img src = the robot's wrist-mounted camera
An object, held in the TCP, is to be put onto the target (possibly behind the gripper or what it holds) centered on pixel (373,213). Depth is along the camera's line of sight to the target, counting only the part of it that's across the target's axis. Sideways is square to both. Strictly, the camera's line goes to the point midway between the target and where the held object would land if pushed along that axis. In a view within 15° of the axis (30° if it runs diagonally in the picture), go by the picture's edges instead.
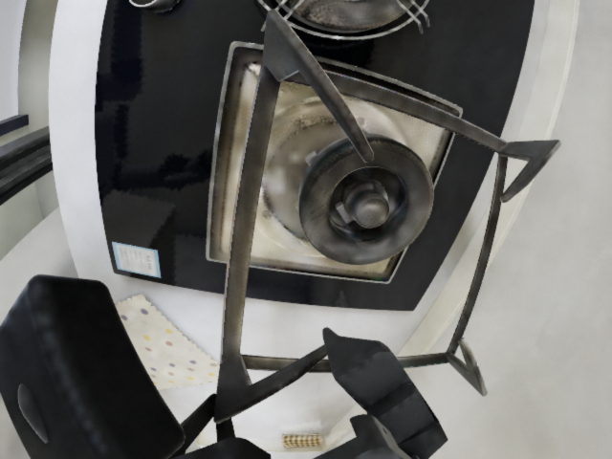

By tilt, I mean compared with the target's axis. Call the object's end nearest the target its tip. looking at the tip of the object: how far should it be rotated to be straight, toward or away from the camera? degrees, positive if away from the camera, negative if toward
-13°

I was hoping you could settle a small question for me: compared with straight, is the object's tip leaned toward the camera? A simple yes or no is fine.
No

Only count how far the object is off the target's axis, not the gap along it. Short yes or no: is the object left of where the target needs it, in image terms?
Yes

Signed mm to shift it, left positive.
-2.1 mm

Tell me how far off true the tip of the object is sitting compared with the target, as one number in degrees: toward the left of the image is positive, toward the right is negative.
16°

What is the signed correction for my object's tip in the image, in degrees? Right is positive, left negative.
16°

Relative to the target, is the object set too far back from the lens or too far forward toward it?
Too far back from the lens, 2.7 mm.

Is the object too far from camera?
Yes
